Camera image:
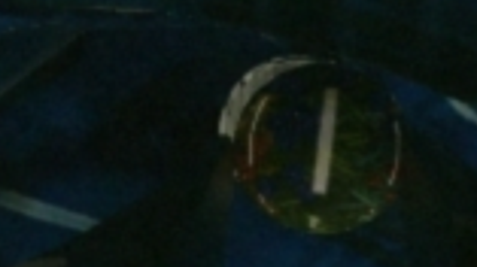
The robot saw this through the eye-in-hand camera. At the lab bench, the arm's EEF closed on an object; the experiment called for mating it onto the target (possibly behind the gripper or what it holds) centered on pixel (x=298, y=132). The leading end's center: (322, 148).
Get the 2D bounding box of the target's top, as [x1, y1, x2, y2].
[219, 56, 374, 205]

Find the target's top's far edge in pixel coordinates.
(321, 201)

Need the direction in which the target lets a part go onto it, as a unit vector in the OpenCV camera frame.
[-0.11, -0.19, 0.98]

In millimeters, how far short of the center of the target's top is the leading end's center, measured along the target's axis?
12.7 mm

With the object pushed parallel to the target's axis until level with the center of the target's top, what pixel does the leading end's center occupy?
(315, 131)
